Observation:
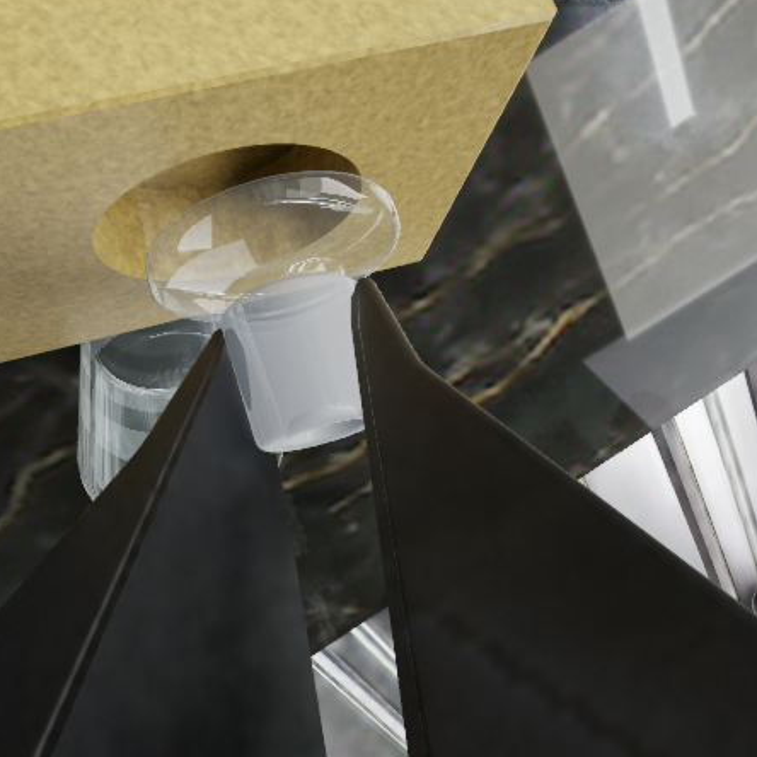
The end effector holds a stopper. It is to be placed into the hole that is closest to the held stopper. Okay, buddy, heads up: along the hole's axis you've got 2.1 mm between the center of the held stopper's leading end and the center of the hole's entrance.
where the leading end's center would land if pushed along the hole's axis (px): [266, 224]
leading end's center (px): [269, 236]
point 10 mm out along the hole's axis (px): [248, 283]
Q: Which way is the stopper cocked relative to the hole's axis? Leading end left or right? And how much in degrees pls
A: 0°
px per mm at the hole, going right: 6.8
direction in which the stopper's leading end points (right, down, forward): [-0.26, -0.89, 0.36]
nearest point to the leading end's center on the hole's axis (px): [235, 235]
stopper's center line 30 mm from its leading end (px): [324, 429]
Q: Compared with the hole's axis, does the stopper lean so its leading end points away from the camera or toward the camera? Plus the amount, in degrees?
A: away, 1°
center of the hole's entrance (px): [232, 222]
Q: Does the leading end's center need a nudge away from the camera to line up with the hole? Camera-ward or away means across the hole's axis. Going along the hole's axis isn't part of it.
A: no
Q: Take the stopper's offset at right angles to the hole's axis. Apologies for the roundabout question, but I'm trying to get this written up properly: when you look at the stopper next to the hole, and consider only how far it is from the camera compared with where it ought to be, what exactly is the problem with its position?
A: It's too far from the camera
